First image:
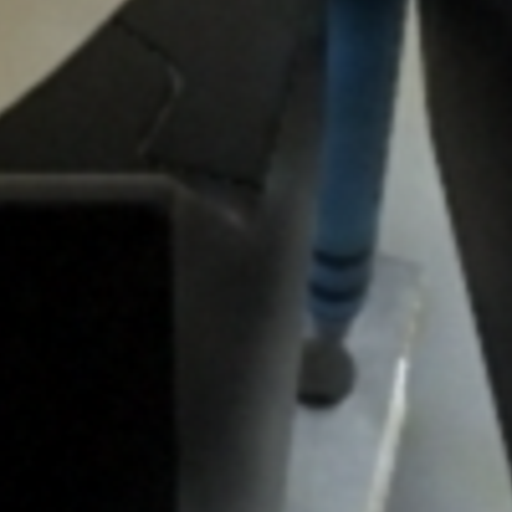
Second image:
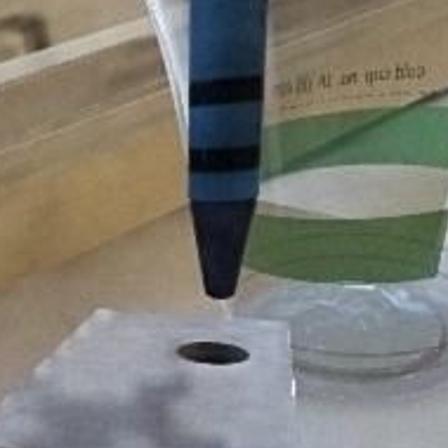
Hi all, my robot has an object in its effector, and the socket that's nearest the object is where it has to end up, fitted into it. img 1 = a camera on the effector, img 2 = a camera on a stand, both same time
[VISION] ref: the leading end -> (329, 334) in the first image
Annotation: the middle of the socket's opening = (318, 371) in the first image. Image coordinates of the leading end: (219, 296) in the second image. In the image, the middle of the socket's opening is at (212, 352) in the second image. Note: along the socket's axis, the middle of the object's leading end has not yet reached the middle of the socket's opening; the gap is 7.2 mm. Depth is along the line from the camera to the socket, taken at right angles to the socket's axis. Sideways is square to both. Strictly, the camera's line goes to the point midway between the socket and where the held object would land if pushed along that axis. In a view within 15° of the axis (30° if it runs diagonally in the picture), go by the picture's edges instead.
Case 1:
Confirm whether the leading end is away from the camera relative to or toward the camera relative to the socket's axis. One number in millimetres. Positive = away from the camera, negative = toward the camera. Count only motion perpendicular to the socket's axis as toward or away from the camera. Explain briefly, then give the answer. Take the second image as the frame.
The second image: leading end at (219, 296), socket at (212, 352)
The first image: leading end at (329, 334), socket at (318, 371)
Let g be the gap along the axis, d the offset away from the second image's camera, and s the offset to the right in the second image
s ≈ 0.7 mm
In the second image it looks 7.0 mm out along the axis: 0.95 g + 0.32 d = 7.0
In the first image it looks 4.0 mm out along the axis: 0.47 g + 0.88 d - 0.07 s = 4.0
Solving: g = 7.1 mm, d = 0.8 mm
So: 0.8

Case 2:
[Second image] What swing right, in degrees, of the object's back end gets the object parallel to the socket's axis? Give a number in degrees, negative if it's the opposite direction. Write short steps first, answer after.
Leading end at (219, 296)
30 mm back along its center line: (227, 35)
If it were straight, that would be at (230, 37)
The difference has a component of 3.2 px left
At about 9.82 px/mm, that's 3.2 / 9.82 = 0.3 mm
Its back end leans asin(0.3 / 30) = 1° that way, so its leading end points right
So: 1

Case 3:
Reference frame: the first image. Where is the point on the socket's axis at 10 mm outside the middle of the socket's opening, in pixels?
(324, 326)

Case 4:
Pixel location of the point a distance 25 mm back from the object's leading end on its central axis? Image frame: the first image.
(340, 222)

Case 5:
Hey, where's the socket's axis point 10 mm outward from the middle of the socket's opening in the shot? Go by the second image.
(214, 275)

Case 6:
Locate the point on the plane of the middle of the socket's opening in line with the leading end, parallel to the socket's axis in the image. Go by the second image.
(217, 351)

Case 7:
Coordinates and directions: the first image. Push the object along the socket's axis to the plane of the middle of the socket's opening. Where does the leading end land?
(325, 367)
